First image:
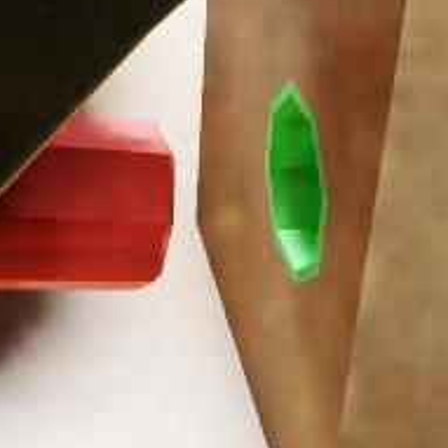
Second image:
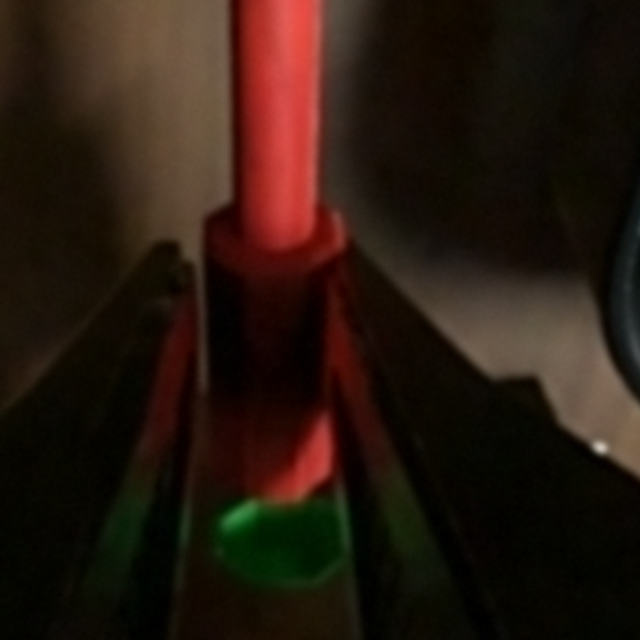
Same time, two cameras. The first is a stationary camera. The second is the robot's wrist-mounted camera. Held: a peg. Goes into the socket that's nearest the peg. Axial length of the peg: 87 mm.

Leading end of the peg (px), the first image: x=156, y=206
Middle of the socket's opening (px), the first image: x=292, y=182
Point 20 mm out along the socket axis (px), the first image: x=78, y=200
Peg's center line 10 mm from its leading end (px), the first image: x=40, y=200
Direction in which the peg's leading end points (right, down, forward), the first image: [0.92, 0.11, 0.38]
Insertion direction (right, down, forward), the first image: [0.95, -0.04, 0.30]
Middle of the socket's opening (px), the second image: x=283, y=536
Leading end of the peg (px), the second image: x=268, y=461
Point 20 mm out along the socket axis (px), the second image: x=287, y=418
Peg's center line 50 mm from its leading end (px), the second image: x=273, y=101
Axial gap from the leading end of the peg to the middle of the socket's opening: 13.3 mm
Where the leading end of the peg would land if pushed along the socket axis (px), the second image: x=266, y=537
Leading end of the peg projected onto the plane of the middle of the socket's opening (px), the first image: x=299, y=193
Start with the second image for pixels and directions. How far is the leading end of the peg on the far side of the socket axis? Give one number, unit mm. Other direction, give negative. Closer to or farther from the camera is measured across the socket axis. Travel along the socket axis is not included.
-0.2
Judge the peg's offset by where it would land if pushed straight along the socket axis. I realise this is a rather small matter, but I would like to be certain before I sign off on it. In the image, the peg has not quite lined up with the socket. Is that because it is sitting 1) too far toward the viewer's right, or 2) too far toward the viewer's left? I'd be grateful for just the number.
2
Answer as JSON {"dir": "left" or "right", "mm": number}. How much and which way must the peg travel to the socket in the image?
{"dir": "right", "mm": 2.1}
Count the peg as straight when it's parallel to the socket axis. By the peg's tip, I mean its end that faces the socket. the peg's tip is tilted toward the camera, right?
no
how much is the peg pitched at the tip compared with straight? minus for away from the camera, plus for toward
-10°
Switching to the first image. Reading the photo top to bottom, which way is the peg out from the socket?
Toward the bottom
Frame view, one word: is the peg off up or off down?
down
